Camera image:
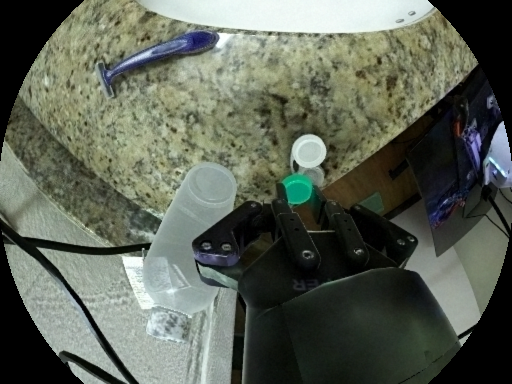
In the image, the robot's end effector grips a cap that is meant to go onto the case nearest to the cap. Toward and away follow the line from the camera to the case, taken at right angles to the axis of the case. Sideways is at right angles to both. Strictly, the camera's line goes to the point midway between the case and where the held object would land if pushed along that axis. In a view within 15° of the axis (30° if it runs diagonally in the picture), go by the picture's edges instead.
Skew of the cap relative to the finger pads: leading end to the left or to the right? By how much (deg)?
0 degrees
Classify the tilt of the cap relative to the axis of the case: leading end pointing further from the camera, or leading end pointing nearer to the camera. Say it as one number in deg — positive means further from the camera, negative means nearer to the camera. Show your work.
If it were straight, the cap would be seen about 40° from end-on
It's seen about 41° from end-on
Its rear end leans 41 - 40 = 1° further from the camera, so its leading end points nearer to the camera
Answer: -1
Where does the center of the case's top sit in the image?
(311, 180)
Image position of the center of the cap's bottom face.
(296, 187)
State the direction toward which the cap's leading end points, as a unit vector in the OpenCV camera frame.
[0.04, -0.66, 0.75]
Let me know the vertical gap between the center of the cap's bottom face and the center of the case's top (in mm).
9.2 mm
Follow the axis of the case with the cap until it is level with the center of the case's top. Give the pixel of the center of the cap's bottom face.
(294, 181)
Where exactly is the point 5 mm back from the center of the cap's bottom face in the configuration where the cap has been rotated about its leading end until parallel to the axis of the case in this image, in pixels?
(296, 190)
